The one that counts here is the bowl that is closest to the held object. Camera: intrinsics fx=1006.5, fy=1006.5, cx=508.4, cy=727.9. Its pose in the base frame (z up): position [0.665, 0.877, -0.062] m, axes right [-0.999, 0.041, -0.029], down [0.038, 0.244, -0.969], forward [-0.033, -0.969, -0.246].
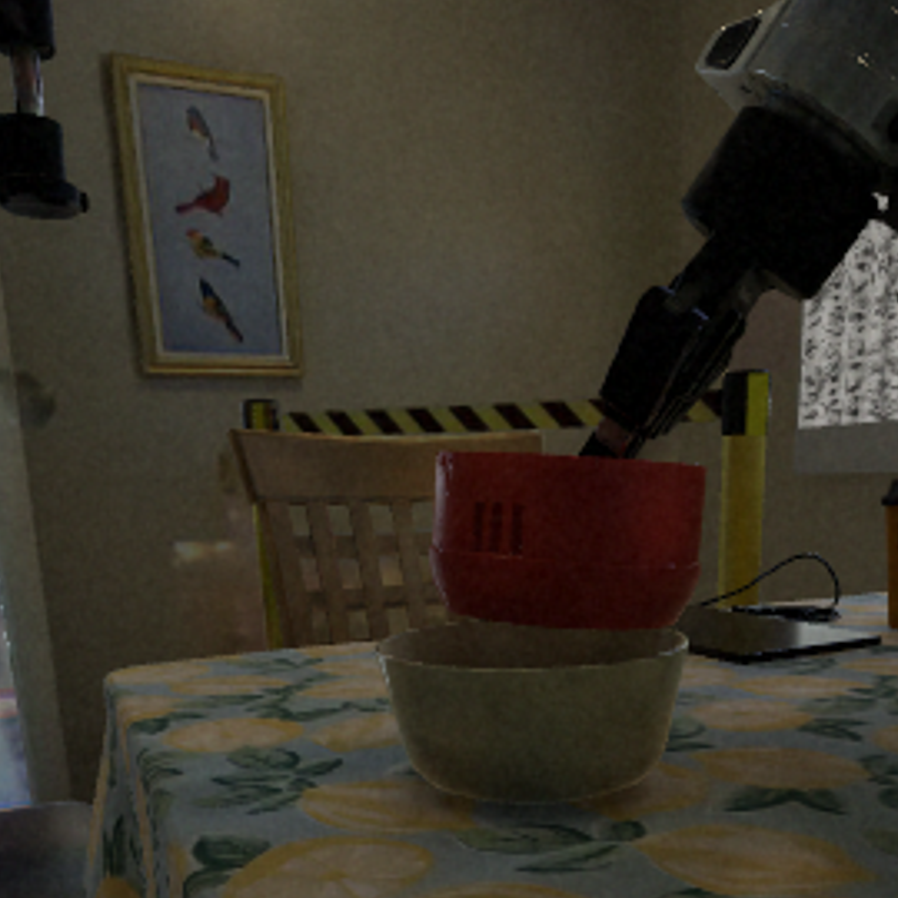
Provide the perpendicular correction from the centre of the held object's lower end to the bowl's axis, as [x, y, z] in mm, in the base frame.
[13.1, -3.2, 0.0]
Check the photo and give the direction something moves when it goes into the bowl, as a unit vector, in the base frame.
[0.00, 0.00, -1.00]
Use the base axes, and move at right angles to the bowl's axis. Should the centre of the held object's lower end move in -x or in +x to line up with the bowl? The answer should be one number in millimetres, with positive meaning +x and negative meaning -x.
13.1
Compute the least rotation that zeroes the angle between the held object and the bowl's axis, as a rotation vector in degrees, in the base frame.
[-1, 5, 0]
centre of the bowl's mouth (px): [531, 640]
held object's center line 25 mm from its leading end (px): [563, 559]
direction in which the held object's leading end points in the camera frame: [-0.06, 0.97, 0.23]
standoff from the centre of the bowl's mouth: 12.2 mm
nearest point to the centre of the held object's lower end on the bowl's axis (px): [530, 614]
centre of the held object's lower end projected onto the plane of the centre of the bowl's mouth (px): [559, 640]
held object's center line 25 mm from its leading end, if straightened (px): [558, 559]
